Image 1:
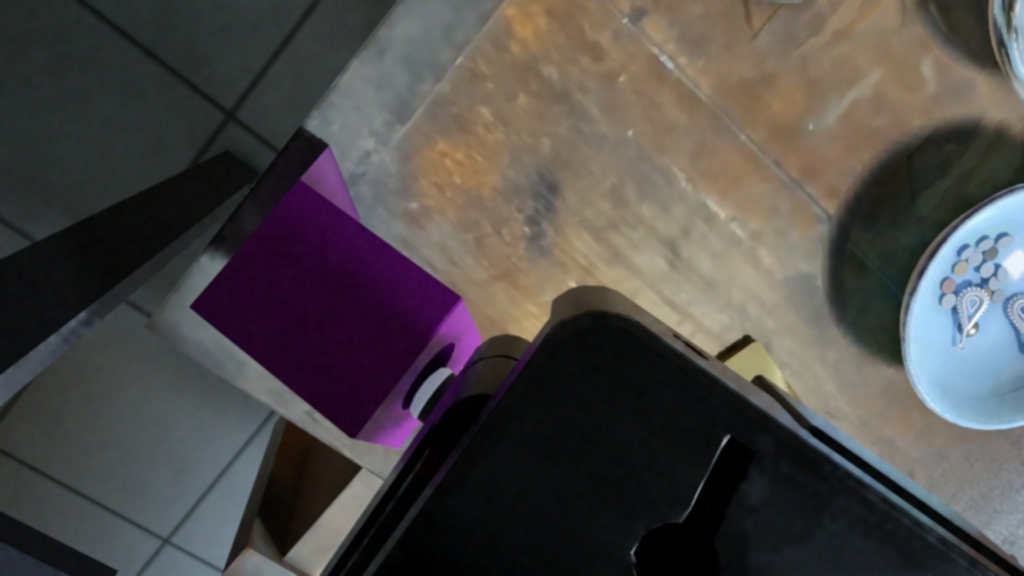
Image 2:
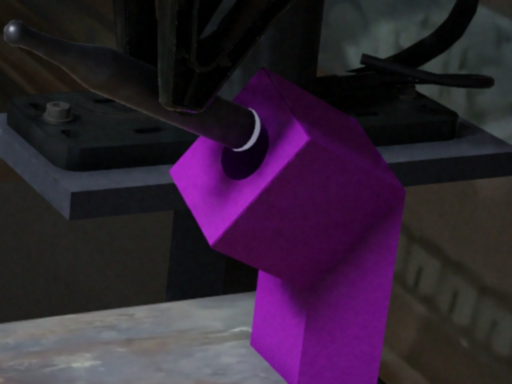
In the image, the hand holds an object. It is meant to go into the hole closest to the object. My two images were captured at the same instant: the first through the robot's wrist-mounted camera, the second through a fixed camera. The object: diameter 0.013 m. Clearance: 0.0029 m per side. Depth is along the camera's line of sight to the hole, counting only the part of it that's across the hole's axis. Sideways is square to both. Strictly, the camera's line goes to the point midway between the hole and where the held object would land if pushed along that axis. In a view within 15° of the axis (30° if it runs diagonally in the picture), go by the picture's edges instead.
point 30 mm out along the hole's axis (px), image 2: [174, 113]
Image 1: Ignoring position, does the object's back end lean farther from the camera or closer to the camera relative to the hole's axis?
farther
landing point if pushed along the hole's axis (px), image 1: [418, 382]
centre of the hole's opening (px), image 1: [428, 376]
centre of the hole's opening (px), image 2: [244, 150]
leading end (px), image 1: [422, 386]
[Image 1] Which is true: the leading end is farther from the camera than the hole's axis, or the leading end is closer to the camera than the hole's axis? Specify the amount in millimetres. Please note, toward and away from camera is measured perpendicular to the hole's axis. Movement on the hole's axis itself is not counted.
4.6 mm closer
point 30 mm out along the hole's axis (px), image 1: [535, 457]
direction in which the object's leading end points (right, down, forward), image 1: [-0.80, -0.59, 0.13]
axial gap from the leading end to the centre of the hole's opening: 1.3 mm
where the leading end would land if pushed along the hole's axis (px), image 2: [251, 133]
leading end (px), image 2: [248, 132]
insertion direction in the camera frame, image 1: [-0.80, -0.57, 0.20]
